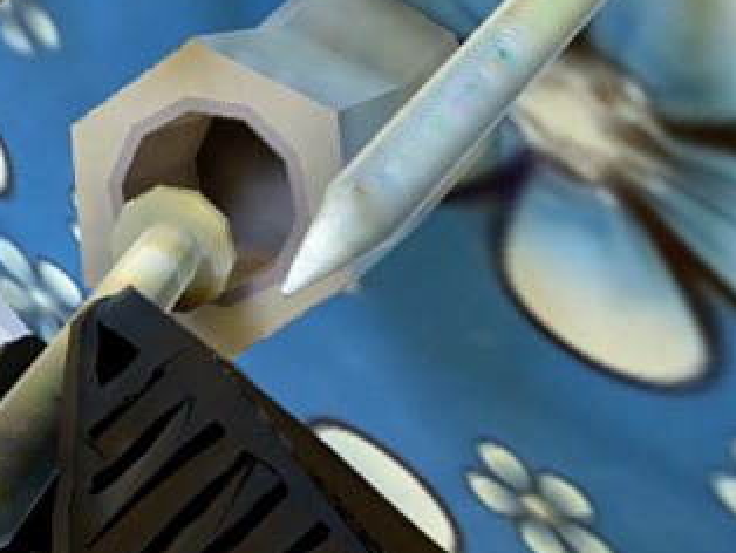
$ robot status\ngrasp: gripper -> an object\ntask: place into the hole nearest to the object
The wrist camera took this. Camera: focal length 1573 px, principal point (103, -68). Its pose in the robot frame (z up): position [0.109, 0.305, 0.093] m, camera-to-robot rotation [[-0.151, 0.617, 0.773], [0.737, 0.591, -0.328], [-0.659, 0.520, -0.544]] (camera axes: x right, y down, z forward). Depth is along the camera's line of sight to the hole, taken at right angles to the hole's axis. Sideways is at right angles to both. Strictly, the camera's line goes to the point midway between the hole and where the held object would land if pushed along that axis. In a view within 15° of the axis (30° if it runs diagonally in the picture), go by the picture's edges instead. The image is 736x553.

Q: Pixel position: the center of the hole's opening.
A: (206, 201)
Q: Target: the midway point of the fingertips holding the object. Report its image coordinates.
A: (89, 341)
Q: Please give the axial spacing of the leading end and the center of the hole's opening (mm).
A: 1.3
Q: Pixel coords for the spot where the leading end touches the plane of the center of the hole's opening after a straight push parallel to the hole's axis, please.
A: (185, 236)
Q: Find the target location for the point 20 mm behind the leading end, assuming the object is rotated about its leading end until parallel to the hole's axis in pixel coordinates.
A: (78, 291)
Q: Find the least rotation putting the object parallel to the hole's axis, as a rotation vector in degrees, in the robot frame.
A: [6, -5, 6]
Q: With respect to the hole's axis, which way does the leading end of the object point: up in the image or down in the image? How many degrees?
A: 10° up
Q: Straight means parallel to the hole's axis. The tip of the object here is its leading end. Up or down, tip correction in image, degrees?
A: Down 10°
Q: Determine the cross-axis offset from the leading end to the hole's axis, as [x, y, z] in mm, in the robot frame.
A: [-2.3, -0.3, -2.2]
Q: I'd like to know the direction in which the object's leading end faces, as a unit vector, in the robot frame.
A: [0.61, -0.18, -0.77]
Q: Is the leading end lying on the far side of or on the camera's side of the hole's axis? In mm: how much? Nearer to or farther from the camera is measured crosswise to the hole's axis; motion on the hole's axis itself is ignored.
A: 2.7 mm to the far side
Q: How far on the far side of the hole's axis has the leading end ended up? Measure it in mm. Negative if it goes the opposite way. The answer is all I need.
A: 2.7
